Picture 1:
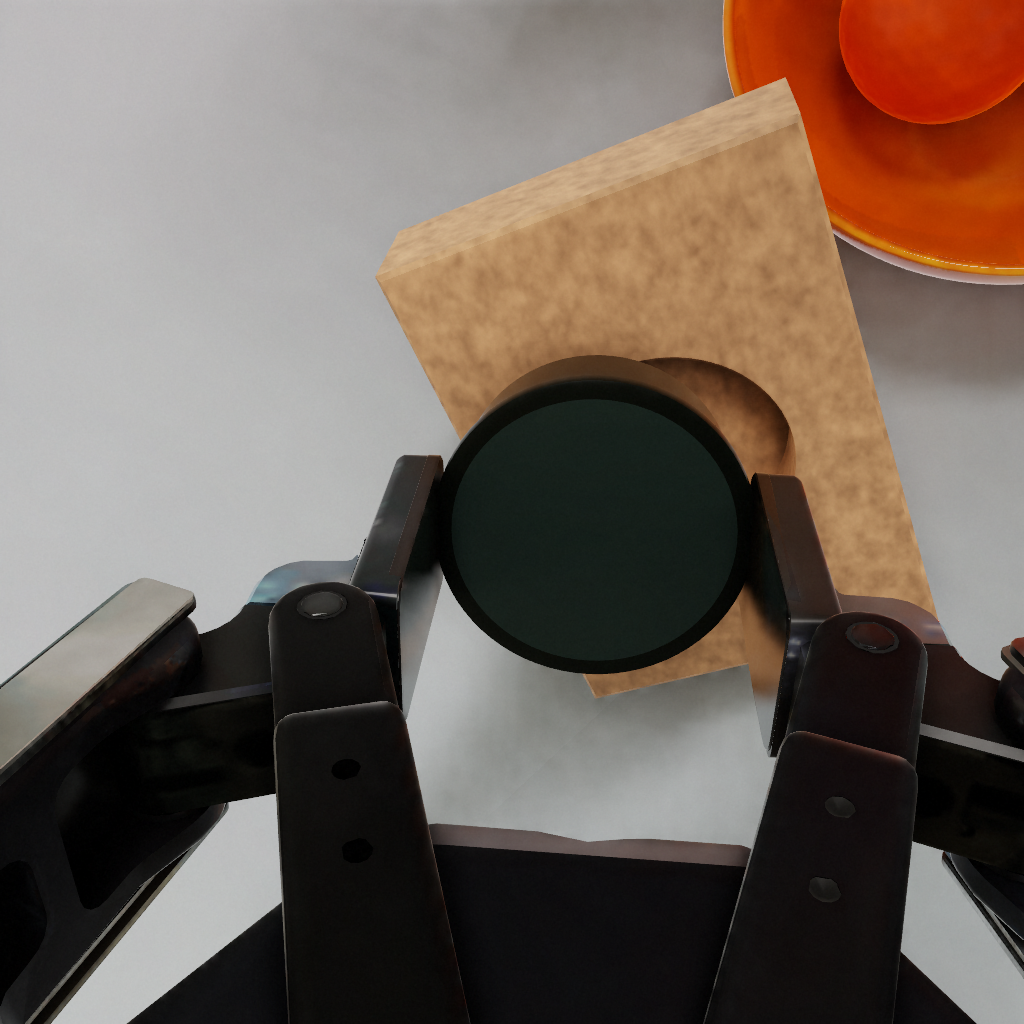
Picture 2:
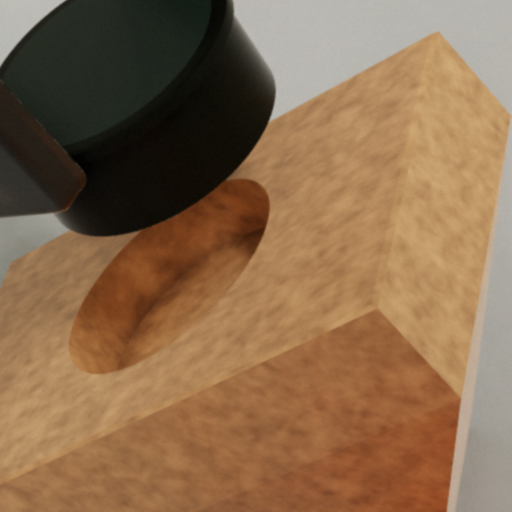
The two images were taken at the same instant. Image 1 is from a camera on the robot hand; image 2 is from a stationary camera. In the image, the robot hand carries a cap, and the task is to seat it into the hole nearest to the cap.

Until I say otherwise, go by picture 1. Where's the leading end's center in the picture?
[595, 486]
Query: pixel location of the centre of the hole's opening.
[669, 468]
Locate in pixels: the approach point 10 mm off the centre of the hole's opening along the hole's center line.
[669, 500]
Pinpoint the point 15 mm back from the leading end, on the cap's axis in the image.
[593, 522]
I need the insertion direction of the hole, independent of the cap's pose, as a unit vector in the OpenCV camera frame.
[0.11, -0.58, 0.81]
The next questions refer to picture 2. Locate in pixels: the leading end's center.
[160, 140]
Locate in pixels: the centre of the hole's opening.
[167, 274]
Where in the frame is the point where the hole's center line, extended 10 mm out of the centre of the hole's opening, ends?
[129, 236]
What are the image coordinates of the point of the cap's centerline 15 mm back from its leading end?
[115, 78]
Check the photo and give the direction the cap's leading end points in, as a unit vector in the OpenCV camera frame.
[0.53, 0.65, 0.54]
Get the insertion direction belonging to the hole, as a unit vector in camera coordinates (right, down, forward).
[0.66, 0.66, 0.36]
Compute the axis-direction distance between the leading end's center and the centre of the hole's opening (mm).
18.7
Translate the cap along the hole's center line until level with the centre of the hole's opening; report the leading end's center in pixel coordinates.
[230, 215]
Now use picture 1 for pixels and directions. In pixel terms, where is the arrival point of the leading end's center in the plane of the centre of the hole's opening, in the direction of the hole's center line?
[600, 427]
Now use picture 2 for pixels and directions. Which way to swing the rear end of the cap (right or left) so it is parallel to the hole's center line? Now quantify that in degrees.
6 deg left
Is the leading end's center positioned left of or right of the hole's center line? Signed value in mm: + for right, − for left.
14.9
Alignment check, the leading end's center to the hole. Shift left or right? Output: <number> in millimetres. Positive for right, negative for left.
-14.9
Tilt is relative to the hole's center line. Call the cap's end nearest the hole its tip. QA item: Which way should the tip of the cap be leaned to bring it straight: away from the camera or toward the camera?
The tip should be leaned 11° toward the camera.
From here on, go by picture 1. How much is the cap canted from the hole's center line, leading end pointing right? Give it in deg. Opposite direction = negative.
-1
